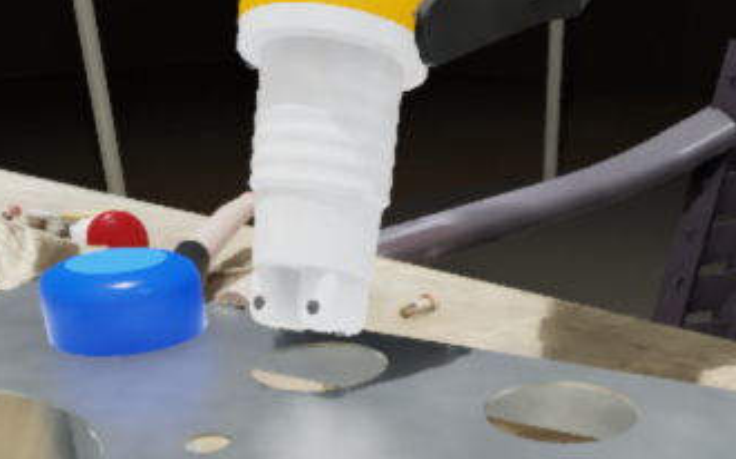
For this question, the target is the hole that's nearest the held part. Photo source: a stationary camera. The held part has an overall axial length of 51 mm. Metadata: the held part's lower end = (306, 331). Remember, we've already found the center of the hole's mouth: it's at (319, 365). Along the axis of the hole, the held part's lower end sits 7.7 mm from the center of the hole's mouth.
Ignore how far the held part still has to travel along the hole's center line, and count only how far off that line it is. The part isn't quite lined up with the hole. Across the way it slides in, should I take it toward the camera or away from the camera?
away
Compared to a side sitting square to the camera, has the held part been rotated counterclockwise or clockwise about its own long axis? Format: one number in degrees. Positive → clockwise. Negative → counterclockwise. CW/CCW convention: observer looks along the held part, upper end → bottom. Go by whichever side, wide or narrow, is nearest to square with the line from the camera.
33
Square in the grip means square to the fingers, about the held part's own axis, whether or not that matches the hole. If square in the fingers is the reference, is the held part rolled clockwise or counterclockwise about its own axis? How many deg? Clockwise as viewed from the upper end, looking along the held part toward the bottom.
2° clockwise
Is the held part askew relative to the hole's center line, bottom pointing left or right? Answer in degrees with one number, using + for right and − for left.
-11
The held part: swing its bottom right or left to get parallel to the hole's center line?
right
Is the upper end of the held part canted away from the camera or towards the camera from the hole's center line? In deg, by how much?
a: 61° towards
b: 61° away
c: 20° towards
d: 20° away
d
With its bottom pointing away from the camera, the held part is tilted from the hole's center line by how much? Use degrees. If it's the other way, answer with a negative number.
-20
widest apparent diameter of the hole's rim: 136 px
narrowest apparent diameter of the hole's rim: 48 px
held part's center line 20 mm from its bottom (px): (320, 192)
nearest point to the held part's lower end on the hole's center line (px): (315, 318)
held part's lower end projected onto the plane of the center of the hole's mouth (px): (310, 380)
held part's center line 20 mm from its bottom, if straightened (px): (294, 191)
